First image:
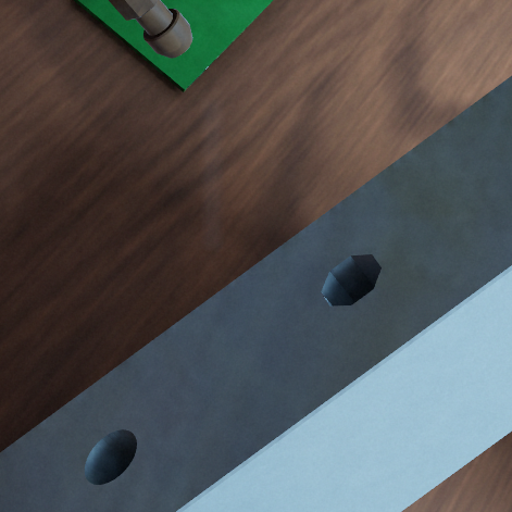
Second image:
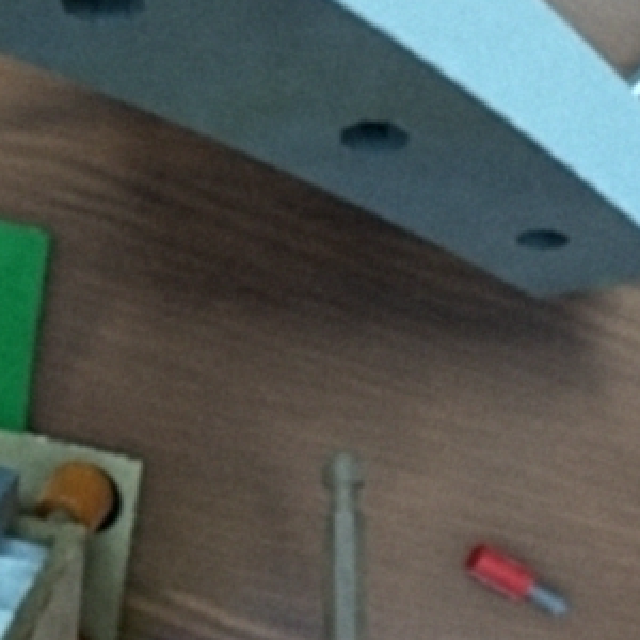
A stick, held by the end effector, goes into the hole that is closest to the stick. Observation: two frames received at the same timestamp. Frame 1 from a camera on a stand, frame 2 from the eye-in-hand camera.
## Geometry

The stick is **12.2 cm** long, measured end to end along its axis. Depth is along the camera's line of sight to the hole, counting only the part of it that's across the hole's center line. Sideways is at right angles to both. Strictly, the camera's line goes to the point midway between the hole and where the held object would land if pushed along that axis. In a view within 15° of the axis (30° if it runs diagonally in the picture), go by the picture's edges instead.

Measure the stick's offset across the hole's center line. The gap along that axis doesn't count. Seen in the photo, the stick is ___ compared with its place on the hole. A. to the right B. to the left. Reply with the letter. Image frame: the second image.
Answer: B
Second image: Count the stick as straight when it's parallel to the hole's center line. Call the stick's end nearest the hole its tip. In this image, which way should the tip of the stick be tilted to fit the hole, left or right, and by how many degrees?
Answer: Right, 3 degrees
